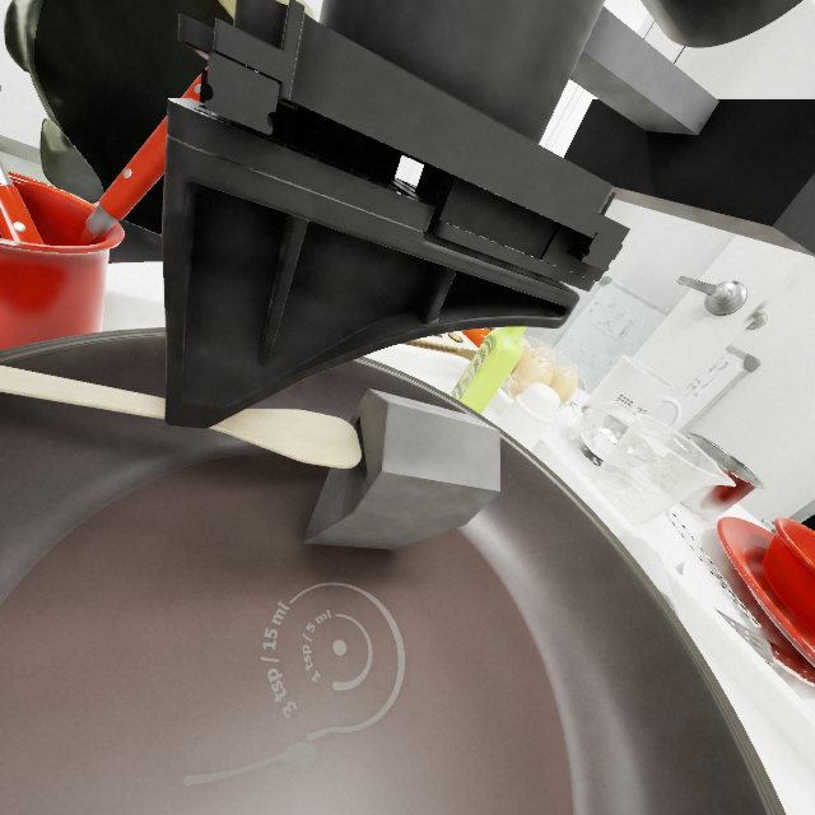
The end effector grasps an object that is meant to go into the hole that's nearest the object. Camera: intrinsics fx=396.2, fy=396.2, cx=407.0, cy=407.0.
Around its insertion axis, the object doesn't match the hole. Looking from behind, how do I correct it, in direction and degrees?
Clockwise by 7°
